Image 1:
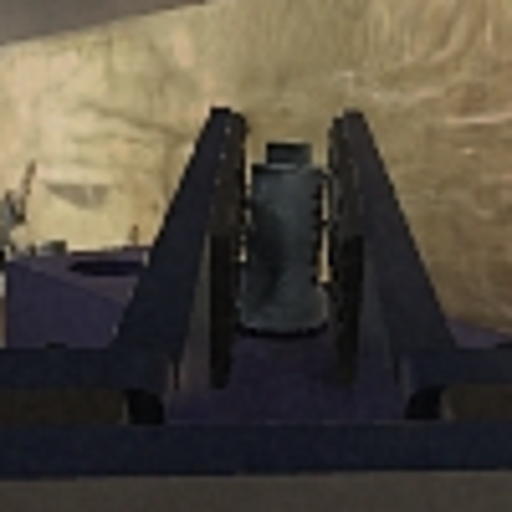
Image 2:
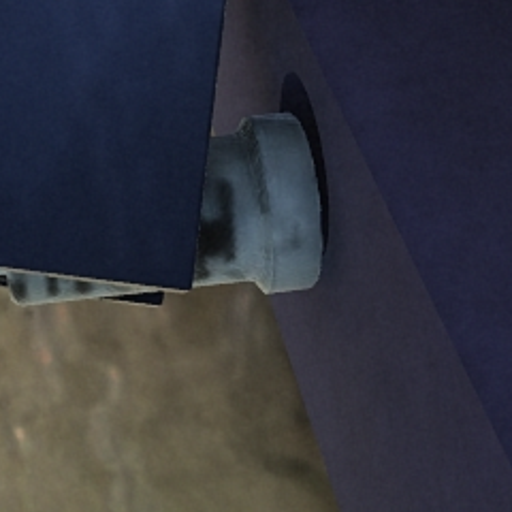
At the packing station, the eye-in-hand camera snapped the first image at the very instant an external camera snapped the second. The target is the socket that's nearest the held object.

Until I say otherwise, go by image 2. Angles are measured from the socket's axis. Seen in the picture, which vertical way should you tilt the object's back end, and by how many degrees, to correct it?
Down, 2°

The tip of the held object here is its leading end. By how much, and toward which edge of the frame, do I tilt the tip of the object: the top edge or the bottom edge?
2° toward the top edge

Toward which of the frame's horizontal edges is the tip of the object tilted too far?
Toward the bottom edge

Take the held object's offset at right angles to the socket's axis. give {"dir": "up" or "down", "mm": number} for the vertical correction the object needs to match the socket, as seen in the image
{"dir": "up", "mm": 3}
